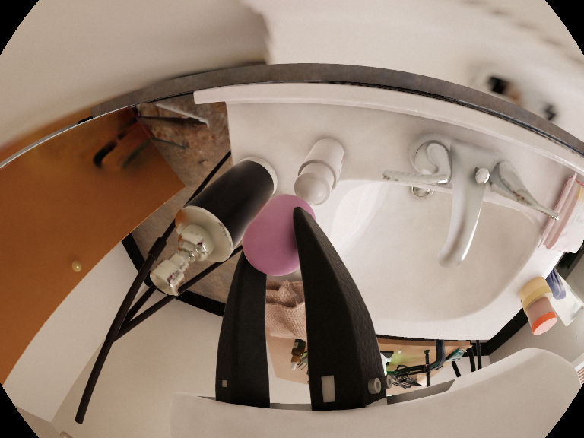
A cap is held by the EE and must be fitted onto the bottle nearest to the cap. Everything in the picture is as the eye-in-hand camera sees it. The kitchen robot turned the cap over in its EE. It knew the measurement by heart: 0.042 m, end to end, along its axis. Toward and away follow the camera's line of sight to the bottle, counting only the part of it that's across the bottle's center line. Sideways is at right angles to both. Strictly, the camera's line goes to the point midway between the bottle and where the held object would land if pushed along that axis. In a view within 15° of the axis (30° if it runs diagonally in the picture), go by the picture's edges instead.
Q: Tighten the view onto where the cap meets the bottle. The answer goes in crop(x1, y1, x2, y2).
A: crop(220, 170, 340, 290)
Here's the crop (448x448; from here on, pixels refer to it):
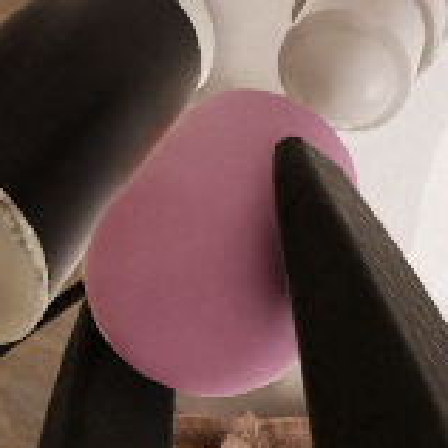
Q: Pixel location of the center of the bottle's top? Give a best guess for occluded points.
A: (332, 97)
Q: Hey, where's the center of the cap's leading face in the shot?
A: (257, 184)
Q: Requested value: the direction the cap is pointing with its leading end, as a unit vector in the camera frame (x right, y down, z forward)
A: [0.25, -0.47, 0.84]
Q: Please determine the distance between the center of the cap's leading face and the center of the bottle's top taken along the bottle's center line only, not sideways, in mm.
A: 34.0 mm
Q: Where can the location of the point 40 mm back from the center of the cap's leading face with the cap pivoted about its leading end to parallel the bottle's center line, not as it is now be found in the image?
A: (178, 338)
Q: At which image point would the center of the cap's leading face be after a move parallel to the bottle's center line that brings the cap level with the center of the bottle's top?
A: (303, 94)
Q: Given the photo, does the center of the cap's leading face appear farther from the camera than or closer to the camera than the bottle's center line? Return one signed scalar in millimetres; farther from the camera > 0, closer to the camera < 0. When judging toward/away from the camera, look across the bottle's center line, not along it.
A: 2.5
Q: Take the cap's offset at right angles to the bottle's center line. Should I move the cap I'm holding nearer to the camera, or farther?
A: I should move it nearer.
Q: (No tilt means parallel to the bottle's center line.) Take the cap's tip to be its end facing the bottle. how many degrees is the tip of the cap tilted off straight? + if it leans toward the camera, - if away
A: -6°
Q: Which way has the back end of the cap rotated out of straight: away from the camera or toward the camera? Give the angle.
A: Toward the camera, 6°
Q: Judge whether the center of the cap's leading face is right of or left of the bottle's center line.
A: Left
